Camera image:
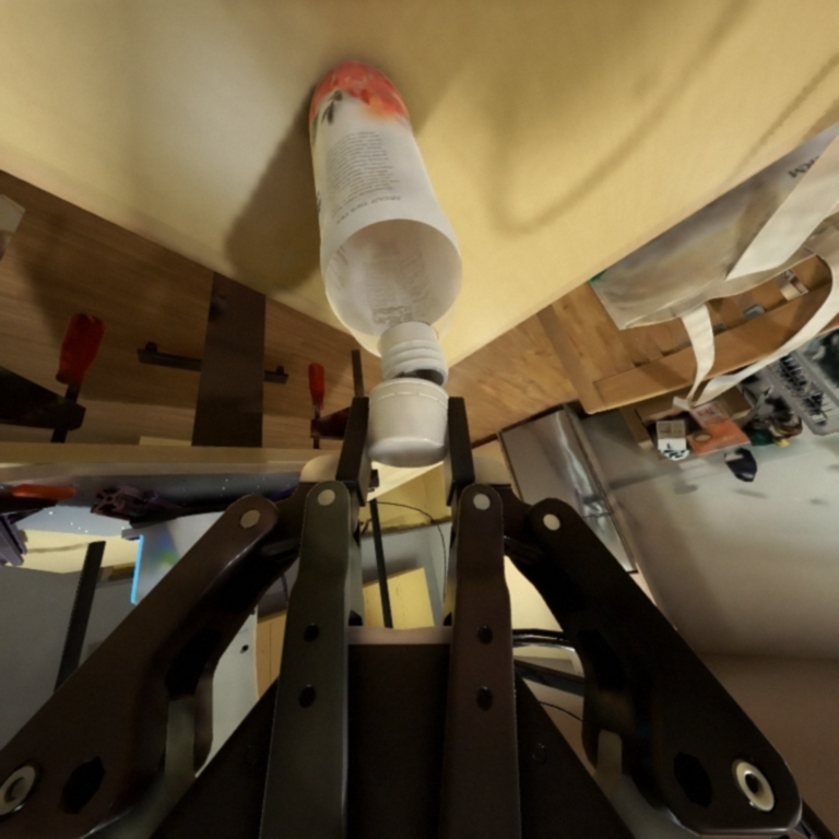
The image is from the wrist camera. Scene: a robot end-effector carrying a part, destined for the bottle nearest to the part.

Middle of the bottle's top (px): [417, 384]
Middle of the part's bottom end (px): [409, 401]
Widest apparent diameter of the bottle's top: 62 px
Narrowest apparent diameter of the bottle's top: 31 px
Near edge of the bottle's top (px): [414, 367]
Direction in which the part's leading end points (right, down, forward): [0.01, -0.88, 0.48]
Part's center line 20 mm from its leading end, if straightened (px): [418, 448]
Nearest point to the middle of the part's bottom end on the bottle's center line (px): [420, 396]
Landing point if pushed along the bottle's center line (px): [406, 390]

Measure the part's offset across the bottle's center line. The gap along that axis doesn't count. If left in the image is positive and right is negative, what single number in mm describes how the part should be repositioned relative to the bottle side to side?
-4.8 mm

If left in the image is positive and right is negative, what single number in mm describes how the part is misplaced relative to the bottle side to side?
+4.8 mm

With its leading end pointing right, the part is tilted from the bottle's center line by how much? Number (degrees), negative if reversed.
11

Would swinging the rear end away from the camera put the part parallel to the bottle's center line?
Yes

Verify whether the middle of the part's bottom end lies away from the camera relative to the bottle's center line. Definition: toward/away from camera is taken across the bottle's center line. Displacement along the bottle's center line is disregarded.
Yes
